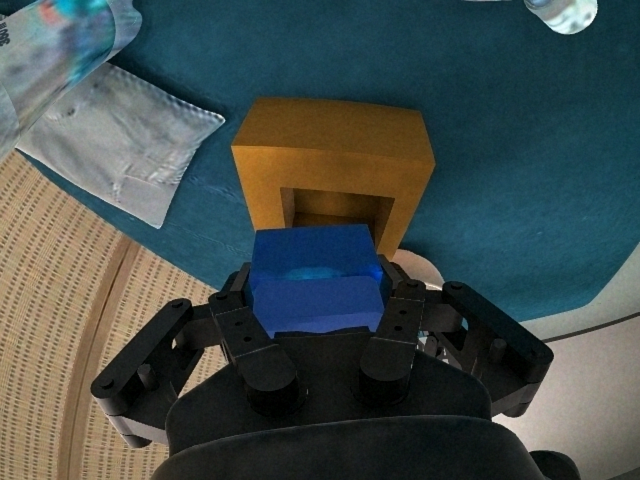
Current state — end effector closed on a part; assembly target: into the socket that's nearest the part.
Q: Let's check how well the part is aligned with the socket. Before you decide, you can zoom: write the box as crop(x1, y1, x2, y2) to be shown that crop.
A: crop(200, 80, 500, 380)
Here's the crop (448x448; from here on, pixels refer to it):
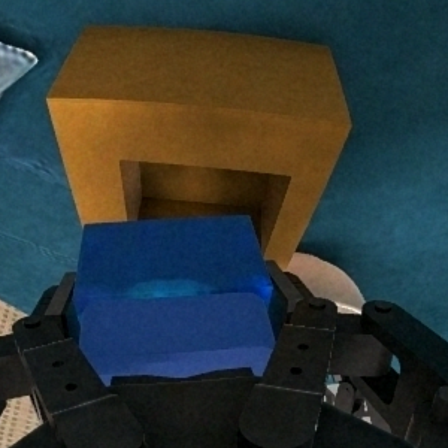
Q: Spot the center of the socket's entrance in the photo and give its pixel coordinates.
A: [200, 218]
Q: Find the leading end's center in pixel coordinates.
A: [169, 279]
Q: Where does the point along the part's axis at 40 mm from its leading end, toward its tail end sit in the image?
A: [175, 359]
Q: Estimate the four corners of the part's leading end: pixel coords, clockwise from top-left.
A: [83, 223], [250, 214], [236, 321], [105, 329]
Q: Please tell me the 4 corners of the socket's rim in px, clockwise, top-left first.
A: [118, 159], [292, 176], [261, 262], [131, 249]
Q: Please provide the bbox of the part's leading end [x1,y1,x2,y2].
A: [83, 214, 250, 329]
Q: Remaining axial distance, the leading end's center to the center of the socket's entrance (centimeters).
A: 2.85 cm
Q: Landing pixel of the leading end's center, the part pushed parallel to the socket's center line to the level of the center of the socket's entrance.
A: [176, 223]
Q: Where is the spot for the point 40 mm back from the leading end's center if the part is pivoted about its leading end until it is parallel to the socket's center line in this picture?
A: [157, 372]
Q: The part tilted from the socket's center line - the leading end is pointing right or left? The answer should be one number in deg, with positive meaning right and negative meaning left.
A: -8.8
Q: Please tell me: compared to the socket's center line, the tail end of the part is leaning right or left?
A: right
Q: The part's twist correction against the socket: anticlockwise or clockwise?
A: The twist correction is clockwise.
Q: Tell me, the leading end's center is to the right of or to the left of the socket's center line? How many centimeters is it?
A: left, 1.03 cm
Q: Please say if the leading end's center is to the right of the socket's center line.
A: no
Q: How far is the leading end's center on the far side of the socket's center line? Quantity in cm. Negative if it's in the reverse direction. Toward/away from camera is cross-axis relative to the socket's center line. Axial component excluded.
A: 0.62
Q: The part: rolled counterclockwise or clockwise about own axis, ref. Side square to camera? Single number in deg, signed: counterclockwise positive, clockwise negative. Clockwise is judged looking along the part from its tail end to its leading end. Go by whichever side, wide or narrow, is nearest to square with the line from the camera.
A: -1.5
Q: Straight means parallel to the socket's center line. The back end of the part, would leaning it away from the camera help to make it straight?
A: Yes
